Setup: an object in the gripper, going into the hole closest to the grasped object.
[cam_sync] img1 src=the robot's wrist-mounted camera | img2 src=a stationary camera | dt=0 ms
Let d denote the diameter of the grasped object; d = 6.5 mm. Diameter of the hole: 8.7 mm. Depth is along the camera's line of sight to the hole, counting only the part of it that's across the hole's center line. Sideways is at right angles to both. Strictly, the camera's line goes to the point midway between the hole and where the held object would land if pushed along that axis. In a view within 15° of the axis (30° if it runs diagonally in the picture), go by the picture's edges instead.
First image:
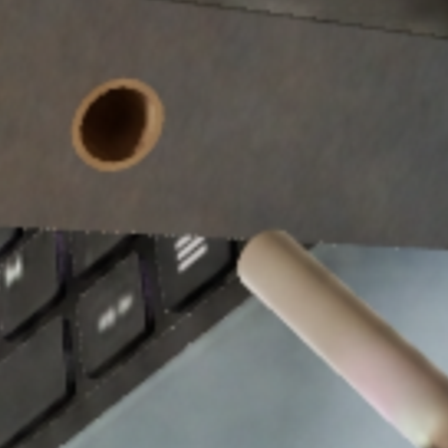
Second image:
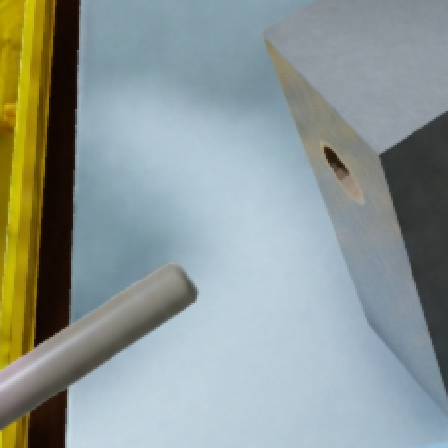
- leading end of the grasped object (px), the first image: [260, 253]
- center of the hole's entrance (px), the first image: [118, 125]
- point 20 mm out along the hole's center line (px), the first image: [196, 195]
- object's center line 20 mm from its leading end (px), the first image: [372, 356]
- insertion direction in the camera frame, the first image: [-0.53, -0.27, 0.80]
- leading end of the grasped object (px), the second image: [189, 277]
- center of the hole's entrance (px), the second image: [341, 172]
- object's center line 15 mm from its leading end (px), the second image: [84, 345]
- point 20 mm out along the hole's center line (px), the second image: [209, 257]
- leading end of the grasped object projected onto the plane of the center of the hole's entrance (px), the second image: [334, 184]
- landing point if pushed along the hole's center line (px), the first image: [167, 170]
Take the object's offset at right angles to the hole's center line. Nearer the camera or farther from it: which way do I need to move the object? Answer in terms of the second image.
Nearer the camera.
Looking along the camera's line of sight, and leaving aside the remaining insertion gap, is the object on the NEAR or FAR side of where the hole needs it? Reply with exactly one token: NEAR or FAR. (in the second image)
FAR
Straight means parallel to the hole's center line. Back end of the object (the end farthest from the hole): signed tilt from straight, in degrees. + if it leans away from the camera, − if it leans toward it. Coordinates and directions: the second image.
7°
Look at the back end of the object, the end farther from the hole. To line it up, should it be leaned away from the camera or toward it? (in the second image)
Toward it
